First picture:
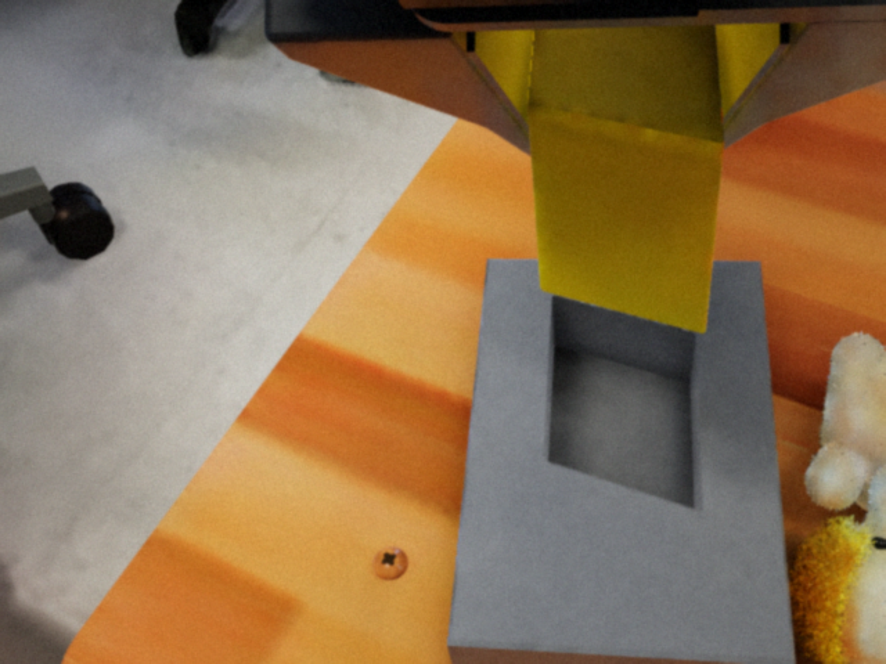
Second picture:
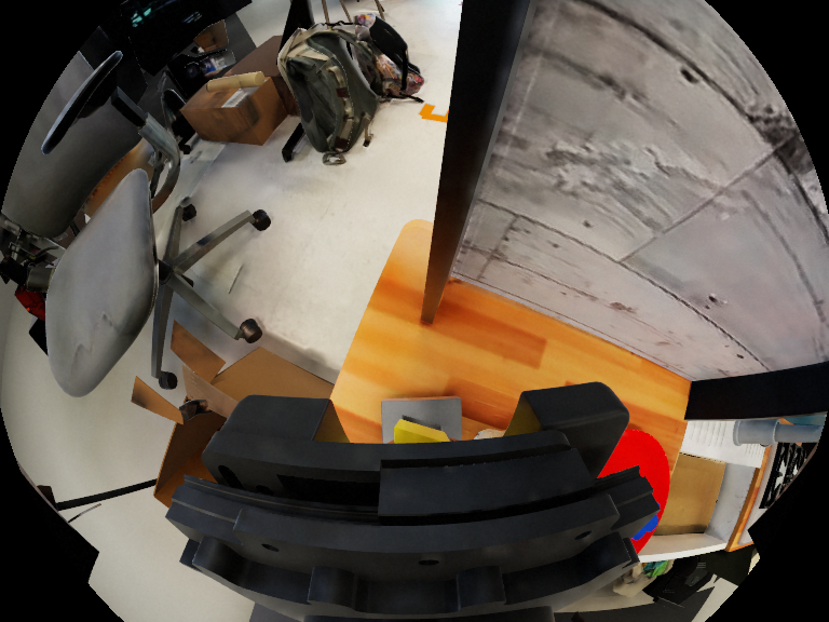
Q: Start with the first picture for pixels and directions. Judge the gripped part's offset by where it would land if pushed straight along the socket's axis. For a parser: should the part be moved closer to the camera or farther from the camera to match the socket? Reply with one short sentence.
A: It should be moved closer to the camera.

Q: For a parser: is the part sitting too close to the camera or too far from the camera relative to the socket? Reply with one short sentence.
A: It is too far from the camera.

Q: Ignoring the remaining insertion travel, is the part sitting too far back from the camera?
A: Yes.

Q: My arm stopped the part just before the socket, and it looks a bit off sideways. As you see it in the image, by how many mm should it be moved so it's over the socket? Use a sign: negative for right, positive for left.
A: -1.1 mm

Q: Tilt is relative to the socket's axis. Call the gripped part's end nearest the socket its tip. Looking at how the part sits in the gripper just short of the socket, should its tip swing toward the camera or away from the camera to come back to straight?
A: Its tip should swing 3° away from the camera.

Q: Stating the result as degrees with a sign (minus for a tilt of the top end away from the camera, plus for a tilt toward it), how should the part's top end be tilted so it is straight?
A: +3°

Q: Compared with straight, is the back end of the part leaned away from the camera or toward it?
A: Away from the camera
